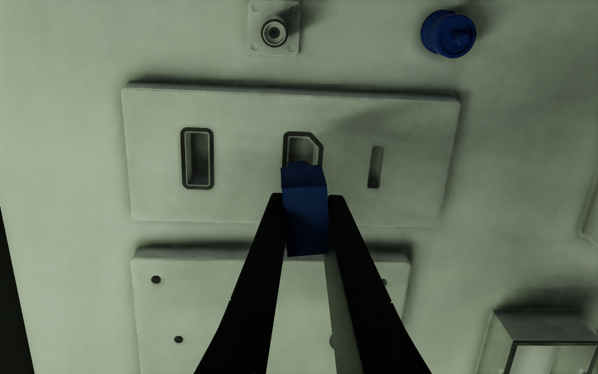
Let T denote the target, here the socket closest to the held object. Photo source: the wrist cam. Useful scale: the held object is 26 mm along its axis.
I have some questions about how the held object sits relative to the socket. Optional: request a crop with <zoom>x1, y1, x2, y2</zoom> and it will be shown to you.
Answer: <zoom>230, 100, 380, 250</zoom>
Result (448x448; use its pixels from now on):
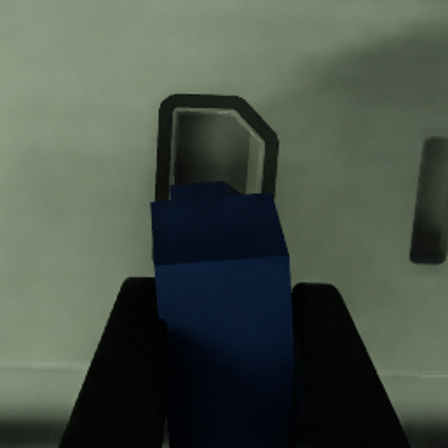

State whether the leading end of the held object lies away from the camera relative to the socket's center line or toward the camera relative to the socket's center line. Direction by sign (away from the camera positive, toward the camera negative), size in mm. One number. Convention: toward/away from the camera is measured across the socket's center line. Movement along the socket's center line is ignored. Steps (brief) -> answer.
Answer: Leading end at (211, 254), socket at (215, 186)
Gap along the axis ≈ 19.0 mm
Pushed straight in, it lands at (201, 190)
Its miss has a component of 1.4 px away from the camera
Scale that way ≈ 7.75 px/mm
Offset = 1.4 / 7.75 = 0.2 mm
So: 0.2

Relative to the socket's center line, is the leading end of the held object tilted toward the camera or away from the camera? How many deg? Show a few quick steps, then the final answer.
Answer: If it were straight, the held object would be seen about 24° from end-on
It's seen about 23° from end-on
Its back end leans 24 - 23 = 1° toward the camera, so its leading end points away from the camera
So: away, 1°

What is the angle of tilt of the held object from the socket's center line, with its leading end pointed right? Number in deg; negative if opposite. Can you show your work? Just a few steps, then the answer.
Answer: Leading end at (211, 254)
20 mm back along its center line: (224, 335)
If it were straight, that would be at (224, 337)
The difference has a component of 0.6 px left
At about 10.42 px/mm, that's 0.6 / 10.42 = 0.1 mm
Its back end leans asin(0.1 / 20) = 0° that way
So: 0
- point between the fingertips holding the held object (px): (213, 303)
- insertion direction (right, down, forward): [-0.06, -0.40, 0.91]
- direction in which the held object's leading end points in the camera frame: [-0.06, -0.40, 0.92]
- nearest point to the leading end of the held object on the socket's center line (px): (227, 249)
